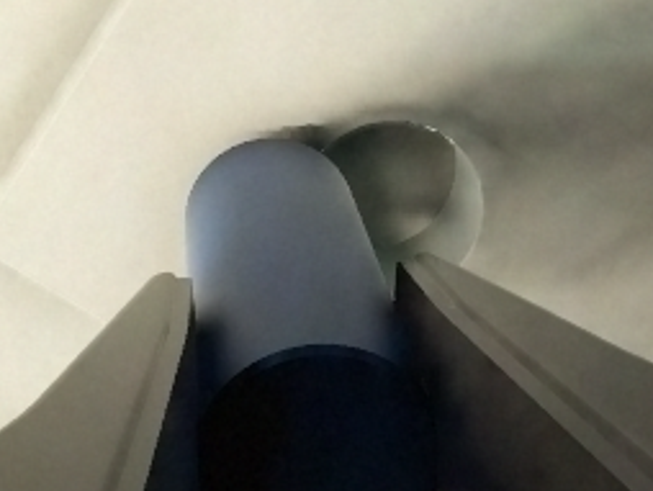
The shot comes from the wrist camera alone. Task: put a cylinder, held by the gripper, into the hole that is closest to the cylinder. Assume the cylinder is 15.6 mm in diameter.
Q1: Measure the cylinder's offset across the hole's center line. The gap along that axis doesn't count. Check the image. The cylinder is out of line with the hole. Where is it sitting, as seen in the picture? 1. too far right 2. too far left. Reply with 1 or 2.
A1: 2
